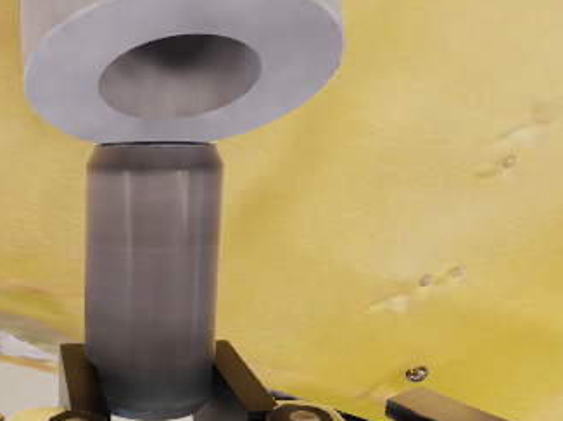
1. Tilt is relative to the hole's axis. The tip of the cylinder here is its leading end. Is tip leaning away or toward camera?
toward
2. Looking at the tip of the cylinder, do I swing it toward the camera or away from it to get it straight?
Away
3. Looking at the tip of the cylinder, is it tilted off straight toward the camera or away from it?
Toward
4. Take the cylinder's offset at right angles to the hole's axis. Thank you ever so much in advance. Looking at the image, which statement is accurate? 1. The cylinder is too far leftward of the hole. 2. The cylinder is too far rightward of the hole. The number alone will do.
1
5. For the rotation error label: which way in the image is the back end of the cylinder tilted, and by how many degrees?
Left, 6°
